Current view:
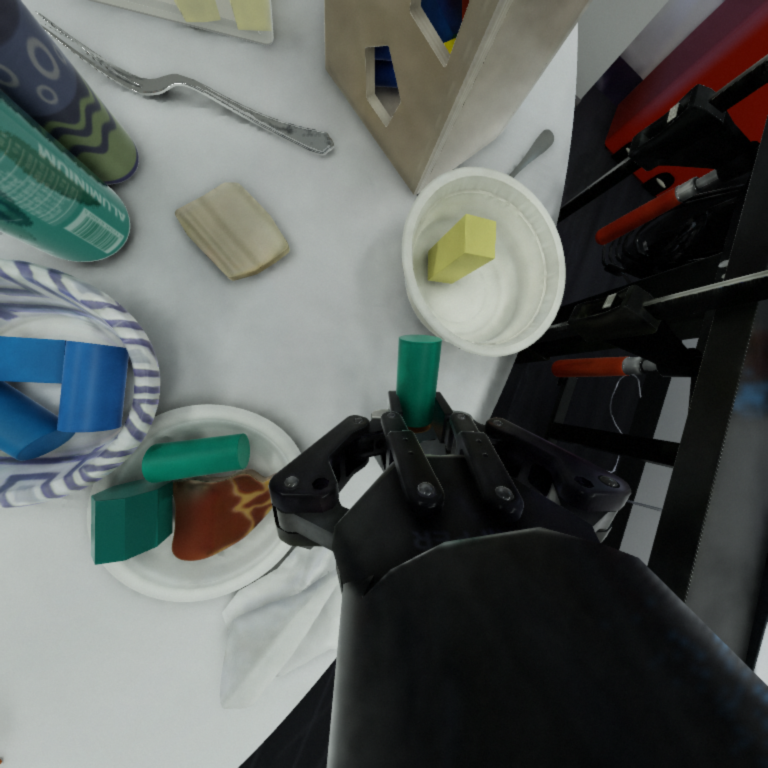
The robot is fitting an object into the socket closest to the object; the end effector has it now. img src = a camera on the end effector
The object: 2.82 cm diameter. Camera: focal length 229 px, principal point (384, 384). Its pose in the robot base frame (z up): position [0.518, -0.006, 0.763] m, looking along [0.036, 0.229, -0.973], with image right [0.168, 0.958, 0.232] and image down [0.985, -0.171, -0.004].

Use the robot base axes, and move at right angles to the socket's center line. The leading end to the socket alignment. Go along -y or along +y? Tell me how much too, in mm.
-y, 1.8 mm
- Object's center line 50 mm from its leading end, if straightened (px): (417, 350)
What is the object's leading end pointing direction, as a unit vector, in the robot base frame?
[0.92, -0.09, -0.37]
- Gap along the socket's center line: 5.1 mm
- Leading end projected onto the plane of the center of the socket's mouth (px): (413, 423)
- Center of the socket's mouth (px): (410, 423)
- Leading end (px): (413, 417)
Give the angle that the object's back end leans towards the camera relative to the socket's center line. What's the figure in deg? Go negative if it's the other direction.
6
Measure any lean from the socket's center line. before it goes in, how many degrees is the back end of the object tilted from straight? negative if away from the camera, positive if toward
+6°
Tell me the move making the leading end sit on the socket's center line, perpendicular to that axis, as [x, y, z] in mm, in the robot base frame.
[-0.5, -1.8, -0.9]
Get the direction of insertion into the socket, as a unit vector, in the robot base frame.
[0.95, -0.12, -0.28]
